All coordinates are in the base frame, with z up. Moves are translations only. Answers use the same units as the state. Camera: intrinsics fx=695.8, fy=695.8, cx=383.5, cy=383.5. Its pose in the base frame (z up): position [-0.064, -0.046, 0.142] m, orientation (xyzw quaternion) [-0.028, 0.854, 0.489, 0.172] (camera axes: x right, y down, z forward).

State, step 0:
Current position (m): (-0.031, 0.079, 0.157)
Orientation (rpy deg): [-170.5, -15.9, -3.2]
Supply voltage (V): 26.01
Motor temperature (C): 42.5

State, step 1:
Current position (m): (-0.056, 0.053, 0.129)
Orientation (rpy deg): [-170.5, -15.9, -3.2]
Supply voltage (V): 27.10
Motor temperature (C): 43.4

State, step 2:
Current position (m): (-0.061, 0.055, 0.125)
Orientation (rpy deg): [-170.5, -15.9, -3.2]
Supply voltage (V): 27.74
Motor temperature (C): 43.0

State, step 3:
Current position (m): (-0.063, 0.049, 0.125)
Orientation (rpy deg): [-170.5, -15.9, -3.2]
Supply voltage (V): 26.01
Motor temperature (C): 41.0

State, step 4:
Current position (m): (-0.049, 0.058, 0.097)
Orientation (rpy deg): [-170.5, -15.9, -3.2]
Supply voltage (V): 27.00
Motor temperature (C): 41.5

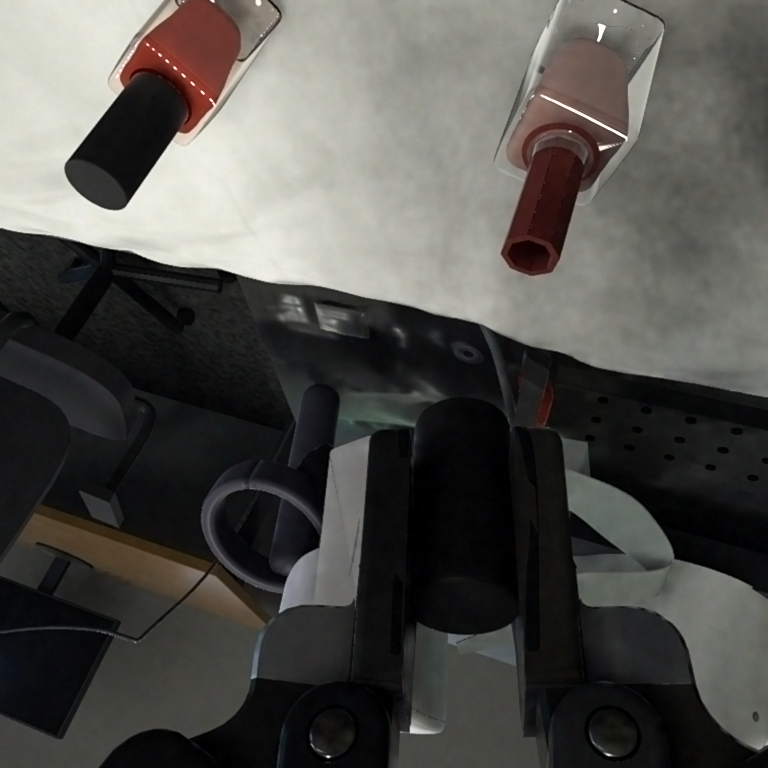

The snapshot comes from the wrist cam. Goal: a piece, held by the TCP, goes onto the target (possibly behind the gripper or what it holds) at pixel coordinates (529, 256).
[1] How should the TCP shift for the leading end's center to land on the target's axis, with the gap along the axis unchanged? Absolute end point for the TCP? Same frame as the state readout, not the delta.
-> (-0.051, 0.063, 0.097)
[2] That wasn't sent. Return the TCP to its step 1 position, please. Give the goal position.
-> (-0.056, 0.053, 0.129)
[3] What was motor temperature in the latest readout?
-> 41.5 C
